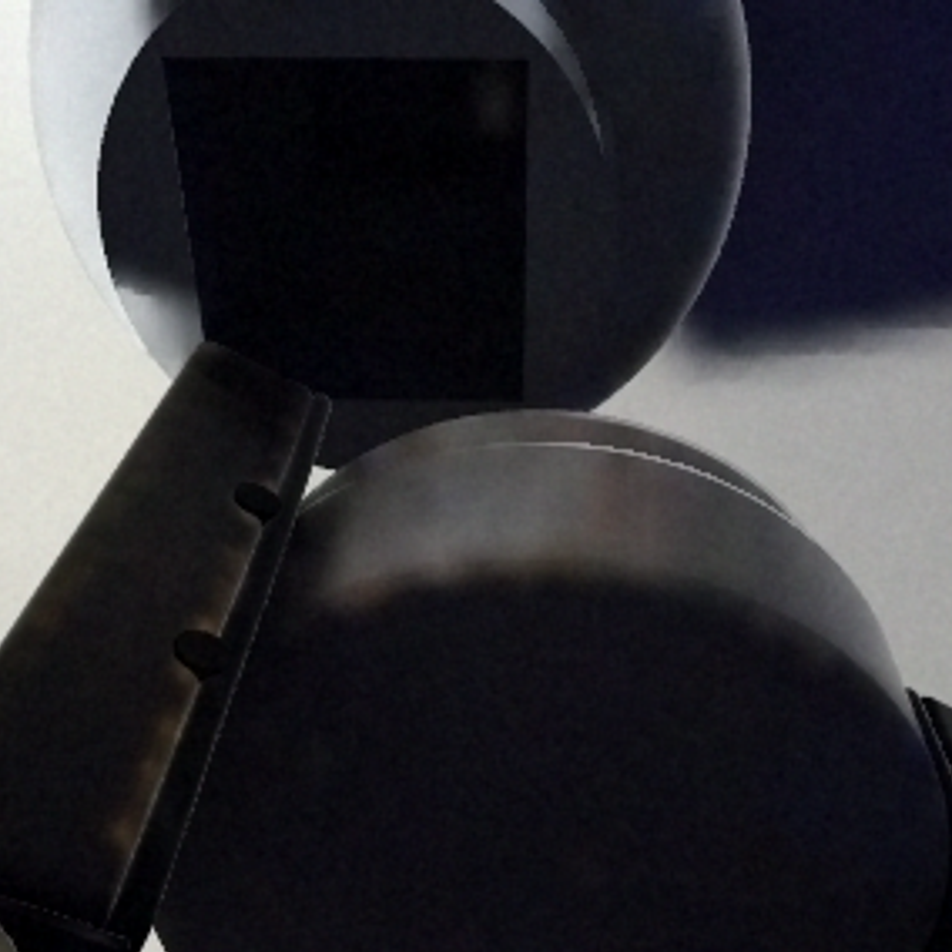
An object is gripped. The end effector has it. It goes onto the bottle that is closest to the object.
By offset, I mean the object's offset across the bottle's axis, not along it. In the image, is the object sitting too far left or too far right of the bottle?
Right
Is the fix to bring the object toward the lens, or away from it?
Toward the lens, 18.6 mm.
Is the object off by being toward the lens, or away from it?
Away from the lens, 18.6 mm.
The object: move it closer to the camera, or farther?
Closer
